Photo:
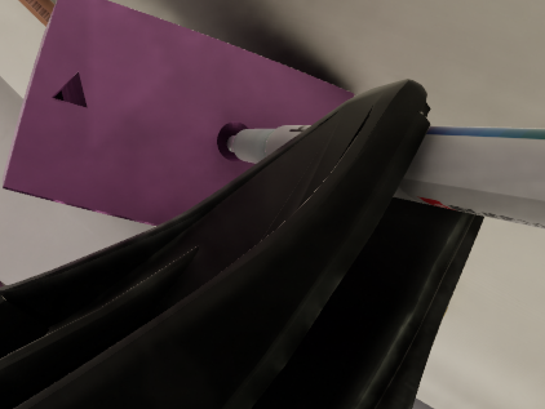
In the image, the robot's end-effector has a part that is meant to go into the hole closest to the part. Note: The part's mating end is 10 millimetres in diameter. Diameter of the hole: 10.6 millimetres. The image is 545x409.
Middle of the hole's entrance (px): [235, 141]
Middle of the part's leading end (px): [229, 143]
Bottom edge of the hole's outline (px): [236, 161]
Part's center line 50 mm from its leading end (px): [329, 153]
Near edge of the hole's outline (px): [216, 142]
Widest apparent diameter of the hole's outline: 40 px
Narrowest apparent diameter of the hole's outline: 36 px
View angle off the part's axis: 21.0°
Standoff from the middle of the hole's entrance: 0.5 mm
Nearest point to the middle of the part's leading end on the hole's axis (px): [236, 141]
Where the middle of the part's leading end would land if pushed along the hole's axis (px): [228, 143]
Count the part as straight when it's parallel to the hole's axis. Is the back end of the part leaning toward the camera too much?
Yes
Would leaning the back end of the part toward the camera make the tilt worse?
Yes
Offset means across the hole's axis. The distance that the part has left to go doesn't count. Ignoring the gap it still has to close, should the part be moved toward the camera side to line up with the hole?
No
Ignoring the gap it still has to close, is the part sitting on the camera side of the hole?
Yes
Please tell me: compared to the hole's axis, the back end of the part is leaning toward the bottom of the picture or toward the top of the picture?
Down
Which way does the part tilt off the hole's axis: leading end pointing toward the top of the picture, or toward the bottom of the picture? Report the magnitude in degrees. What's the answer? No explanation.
Up, 3.2°
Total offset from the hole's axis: 2.0 mm
